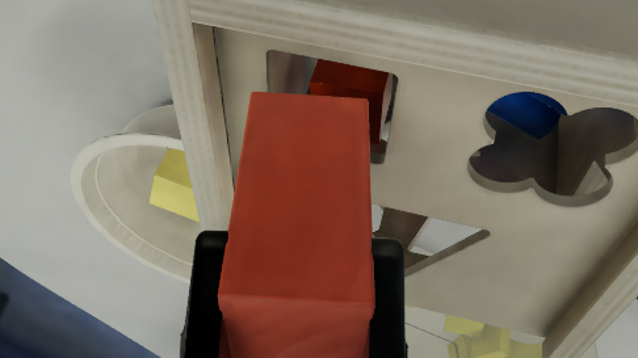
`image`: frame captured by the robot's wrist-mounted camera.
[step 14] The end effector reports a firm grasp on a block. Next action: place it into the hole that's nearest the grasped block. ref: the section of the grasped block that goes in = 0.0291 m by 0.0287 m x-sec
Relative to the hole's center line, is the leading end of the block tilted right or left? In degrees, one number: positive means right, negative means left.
-11

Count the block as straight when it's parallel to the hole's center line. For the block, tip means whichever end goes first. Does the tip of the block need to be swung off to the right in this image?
Yes.

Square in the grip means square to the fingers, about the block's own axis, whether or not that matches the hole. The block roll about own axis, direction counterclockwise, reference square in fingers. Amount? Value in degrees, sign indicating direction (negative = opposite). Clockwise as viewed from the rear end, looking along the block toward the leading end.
-1

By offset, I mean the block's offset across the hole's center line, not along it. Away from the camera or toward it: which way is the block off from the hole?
toward

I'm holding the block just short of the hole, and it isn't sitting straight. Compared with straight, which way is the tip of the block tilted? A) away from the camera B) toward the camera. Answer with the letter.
A

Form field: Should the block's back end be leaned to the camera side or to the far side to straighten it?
The back end should be leaned 8° to the far side.

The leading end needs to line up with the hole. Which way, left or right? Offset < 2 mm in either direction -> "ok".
Right

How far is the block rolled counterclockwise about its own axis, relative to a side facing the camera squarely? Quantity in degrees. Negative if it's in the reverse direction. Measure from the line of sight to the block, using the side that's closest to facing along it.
1
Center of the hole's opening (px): [328, 111]
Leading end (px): [308, 138]
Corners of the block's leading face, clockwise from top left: [250, 89], [369, 96], [358, 180], [254, 174]
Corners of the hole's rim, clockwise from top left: [265, 48], [399, 74], [383, 165], [270, 141]
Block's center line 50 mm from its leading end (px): [296, 299]
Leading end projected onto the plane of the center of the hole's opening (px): [320, 102]
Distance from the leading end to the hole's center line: 3.6 mm
